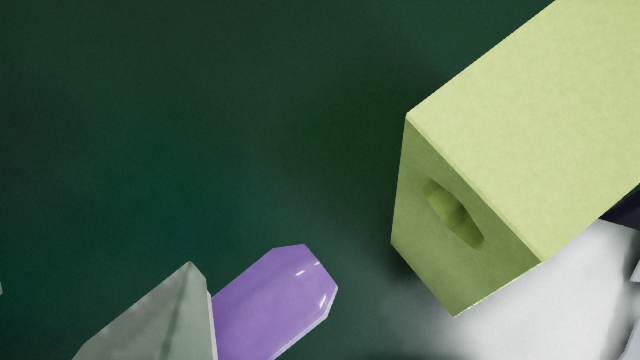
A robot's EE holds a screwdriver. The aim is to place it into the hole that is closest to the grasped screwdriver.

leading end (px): (321, 266)
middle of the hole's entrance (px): (451, 213)
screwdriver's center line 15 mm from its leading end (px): (256, 317)
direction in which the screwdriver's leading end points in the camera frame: [0.78, -0.61, 0.14]
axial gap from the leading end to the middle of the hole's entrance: 25.0 mm
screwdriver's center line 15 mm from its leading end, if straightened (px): (256, 317)
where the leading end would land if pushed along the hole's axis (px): (424, 184)
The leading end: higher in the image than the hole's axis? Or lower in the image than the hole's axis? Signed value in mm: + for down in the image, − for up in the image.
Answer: -7.3
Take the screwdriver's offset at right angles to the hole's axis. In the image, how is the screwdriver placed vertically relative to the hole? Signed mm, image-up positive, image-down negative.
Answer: +7.3 mm
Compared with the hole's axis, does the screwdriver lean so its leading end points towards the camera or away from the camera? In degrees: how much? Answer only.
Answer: 0.6° away
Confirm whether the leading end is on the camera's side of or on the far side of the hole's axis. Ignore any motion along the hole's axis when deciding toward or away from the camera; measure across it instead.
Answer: far side
